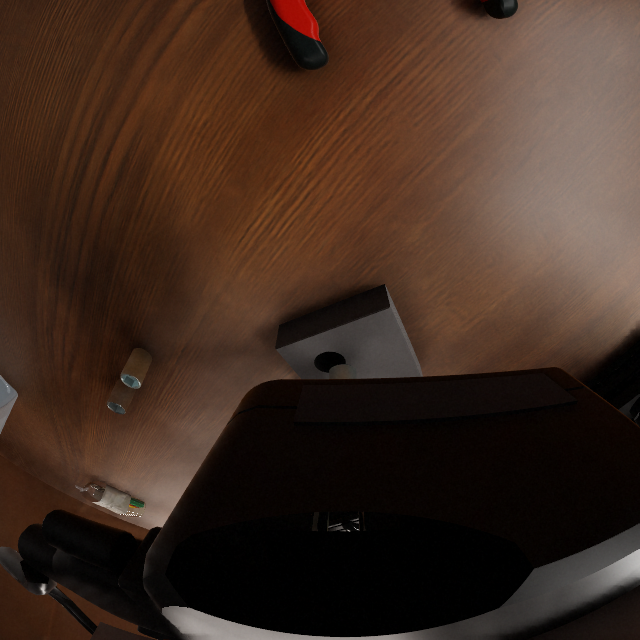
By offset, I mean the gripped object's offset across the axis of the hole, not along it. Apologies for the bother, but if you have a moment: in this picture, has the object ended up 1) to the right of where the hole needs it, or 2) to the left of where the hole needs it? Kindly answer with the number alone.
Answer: 1
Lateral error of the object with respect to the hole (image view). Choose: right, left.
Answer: Right
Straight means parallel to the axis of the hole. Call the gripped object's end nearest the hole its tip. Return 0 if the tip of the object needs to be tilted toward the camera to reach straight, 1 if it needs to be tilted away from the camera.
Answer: 1
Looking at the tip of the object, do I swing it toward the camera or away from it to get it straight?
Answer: Away
